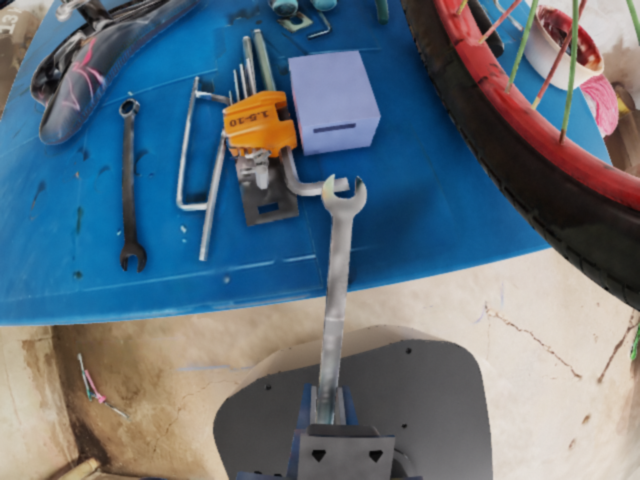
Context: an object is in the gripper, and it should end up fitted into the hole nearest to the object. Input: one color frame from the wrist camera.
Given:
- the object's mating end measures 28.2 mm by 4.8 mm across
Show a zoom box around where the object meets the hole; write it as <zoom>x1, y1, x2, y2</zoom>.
<zoom>190, 80, 440, 330</zoom>
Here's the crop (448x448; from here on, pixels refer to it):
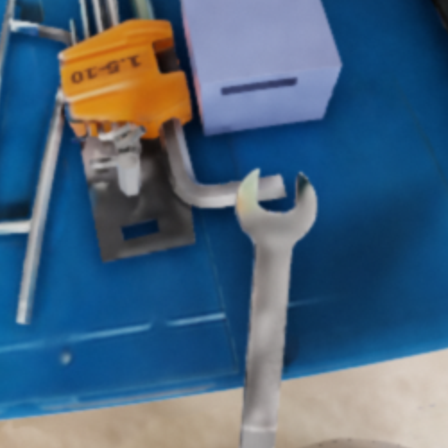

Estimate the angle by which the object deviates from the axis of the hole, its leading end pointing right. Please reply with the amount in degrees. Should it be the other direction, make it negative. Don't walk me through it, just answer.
16

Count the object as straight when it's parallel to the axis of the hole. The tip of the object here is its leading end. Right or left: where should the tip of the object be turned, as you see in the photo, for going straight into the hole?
left

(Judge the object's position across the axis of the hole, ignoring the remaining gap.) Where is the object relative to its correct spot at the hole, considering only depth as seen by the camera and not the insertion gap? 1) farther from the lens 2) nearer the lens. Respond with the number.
2

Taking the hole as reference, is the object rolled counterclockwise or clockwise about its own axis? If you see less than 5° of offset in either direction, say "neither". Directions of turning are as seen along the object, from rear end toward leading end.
neither

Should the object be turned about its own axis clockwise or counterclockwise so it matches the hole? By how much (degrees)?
counterclockwise, 1°

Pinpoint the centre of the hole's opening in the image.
[259, 86]

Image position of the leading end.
[278, 171]

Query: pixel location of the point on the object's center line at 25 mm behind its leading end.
[273, 241]

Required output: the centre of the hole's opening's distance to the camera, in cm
21.0 cm

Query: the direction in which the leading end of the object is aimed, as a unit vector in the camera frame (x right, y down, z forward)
[0.08, -0.99, 0.08]

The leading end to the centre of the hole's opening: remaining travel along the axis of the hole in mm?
36.4 mm

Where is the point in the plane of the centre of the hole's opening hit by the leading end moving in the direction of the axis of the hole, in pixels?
[257, 83]

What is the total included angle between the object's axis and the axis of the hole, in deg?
16°
